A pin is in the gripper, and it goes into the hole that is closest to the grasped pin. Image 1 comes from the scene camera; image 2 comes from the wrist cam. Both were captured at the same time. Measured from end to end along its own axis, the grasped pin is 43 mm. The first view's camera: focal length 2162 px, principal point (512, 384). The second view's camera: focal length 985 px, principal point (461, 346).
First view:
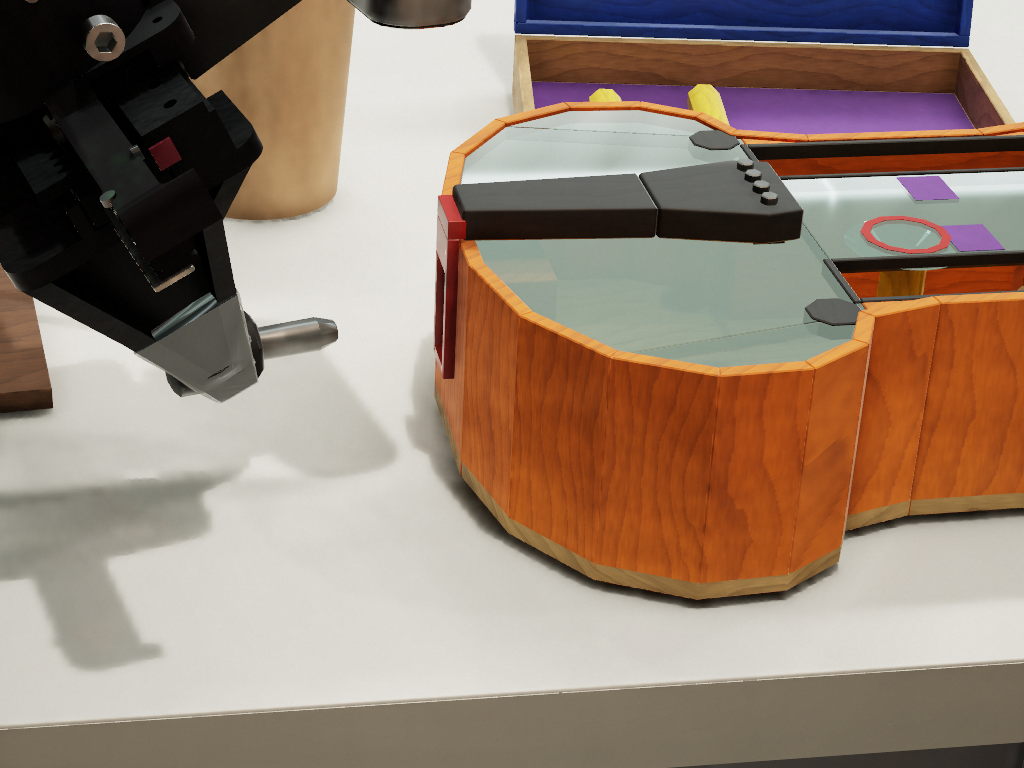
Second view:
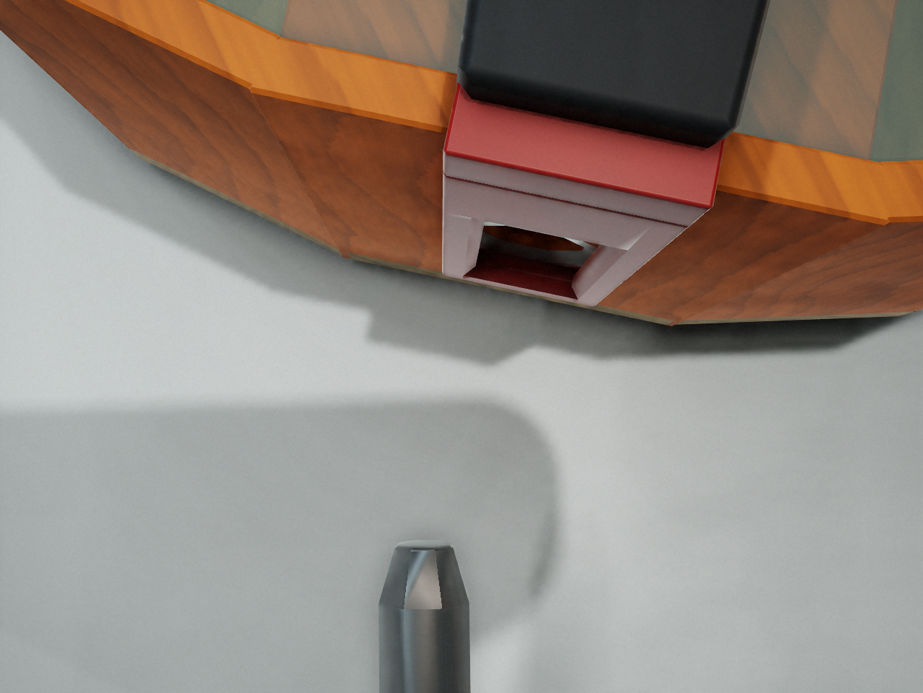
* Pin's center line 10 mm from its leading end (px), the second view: (425, 656)
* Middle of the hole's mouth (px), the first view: (439, 309)
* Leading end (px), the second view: (423, 543)
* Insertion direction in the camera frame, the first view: [0.98, -0.06, 0.19]
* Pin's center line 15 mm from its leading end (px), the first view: (278, 341)
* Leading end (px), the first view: (335, 330)

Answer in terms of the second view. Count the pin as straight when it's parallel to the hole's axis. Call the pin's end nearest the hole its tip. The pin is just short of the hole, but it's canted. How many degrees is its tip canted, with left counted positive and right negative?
+12.1°

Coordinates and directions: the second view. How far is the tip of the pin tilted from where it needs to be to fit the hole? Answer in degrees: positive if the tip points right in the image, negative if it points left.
-12.1°
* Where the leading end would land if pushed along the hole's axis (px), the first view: (436, 324)
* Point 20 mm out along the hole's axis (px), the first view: (360, 313)

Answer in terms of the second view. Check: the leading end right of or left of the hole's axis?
Left
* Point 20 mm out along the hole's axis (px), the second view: (487, 494)
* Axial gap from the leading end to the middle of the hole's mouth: 26 mm
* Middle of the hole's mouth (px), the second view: (532, 263)

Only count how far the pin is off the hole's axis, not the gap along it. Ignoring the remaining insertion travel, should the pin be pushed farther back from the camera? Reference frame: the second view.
No.

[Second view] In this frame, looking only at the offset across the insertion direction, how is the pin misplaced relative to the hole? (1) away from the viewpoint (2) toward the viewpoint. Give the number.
1
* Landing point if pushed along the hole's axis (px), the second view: (479, 266)

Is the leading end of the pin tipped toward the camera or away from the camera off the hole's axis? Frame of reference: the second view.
Toward

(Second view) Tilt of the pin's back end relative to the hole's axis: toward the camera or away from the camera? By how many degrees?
2.1 deg away
